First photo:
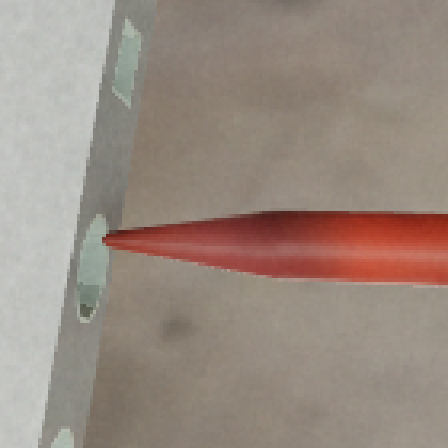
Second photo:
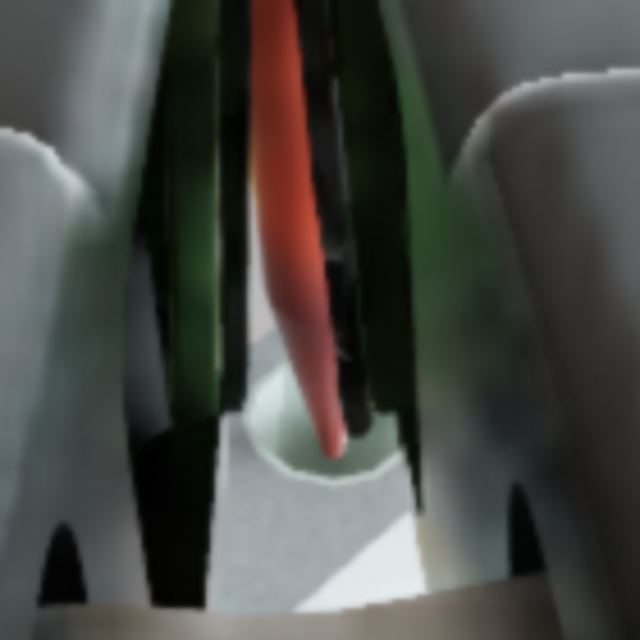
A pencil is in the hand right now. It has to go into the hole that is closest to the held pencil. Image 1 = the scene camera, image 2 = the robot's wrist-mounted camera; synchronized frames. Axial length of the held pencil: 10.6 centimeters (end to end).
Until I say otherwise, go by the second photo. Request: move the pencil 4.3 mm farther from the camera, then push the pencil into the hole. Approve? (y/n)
No. Swing the pencil's tail end 8.1 degrees right and 4.0 degrees farther from the camera, pivoting on its leading end. Then make that move, and slide it straight in.
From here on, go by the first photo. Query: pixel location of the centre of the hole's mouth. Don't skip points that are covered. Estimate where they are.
[92, 269]
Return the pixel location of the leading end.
[101, 239]
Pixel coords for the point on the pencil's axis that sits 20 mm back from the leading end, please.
[304, 245]
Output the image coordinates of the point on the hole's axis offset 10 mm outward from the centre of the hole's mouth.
[186, 285]
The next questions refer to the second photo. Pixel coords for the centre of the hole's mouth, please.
[328, 419]
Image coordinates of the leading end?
[333, 454]
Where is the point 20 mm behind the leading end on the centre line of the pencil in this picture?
[315, 256]
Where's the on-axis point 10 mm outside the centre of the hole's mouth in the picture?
[341, 320]
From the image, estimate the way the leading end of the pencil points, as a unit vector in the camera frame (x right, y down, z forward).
[0.08, 0.75, 0.66]
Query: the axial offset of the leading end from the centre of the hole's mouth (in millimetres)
1.2
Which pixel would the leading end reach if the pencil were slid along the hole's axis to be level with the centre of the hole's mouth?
[331, 465]
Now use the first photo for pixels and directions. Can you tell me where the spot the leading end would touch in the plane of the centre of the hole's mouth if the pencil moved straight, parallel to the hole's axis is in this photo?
[90, 238]
